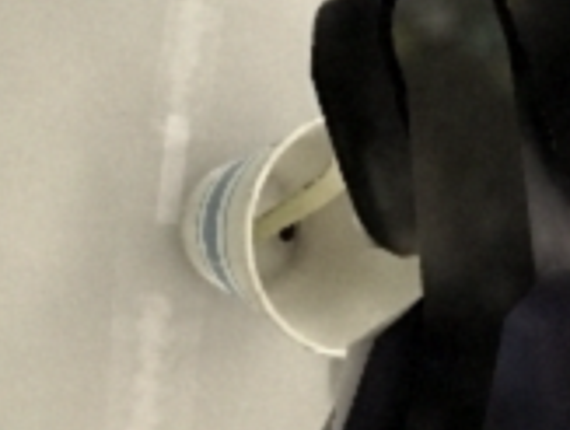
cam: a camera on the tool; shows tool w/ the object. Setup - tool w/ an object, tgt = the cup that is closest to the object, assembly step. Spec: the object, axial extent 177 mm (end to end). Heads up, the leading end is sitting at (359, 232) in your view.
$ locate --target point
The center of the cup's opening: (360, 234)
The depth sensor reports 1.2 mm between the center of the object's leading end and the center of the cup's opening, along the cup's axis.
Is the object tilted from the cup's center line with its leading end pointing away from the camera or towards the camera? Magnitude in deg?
Unclear from this view: somewhere between 26° towards and 17° away. I'd look again from closer, or from another side.
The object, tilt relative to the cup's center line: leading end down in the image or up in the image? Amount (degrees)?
Can't tell exactly from this view: somewhere between 20° up and 23° down. A closer look or another angle would help.
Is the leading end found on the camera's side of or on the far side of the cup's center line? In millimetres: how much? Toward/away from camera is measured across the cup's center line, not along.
Camera's side, 1.0 mm
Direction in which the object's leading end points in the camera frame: [-0.56, 0.10, 0.82]
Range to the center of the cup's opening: 27.9 cm
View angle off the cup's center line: 31°
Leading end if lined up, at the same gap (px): (362, 235)
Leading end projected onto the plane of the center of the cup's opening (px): (358, 232)
